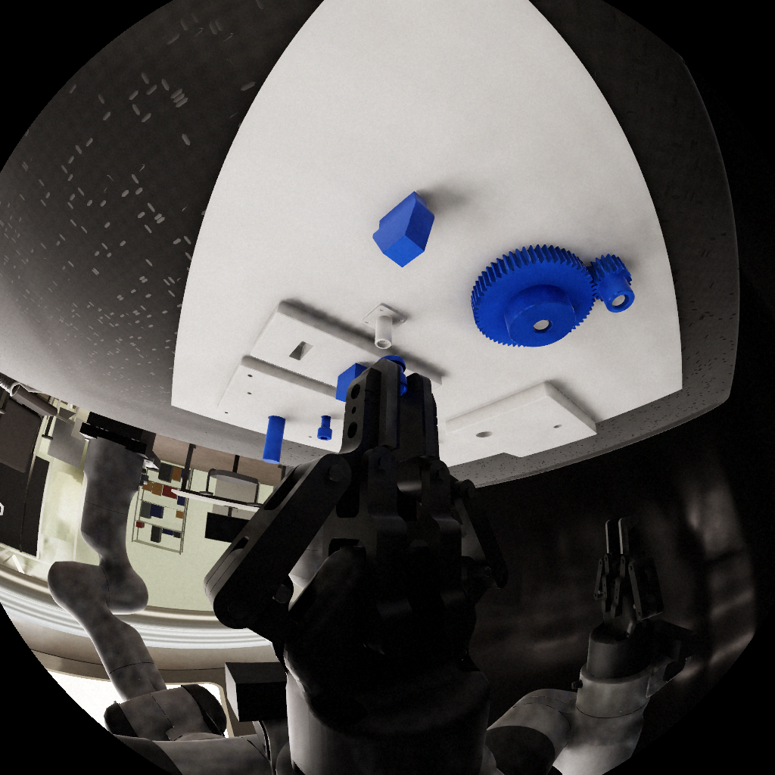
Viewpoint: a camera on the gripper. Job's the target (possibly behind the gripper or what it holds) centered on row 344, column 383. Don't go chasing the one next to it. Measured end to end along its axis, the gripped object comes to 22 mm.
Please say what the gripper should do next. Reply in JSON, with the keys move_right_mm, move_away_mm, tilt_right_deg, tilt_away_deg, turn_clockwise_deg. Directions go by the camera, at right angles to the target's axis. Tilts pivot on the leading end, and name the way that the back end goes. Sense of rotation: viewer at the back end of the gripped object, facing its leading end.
{"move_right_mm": -3.7, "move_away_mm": 1.8, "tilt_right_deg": -6, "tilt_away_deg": 7, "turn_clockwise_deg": 0}
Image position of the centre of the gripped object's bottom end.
[390, 364]
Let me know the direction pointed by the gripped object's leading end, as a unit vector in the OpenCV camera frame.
[-0.08, -0.82, 0.57]
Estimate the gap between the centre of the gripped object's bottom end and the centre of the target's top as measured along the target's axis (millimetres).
12 mm
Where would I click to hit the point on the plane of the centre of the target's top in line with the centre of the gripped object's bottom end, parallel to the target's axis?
[391, 342]
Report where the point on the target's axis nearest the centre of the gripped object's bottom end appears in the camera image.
[382, 365]
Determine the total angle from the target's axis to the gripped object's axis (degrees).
9.3 degrees
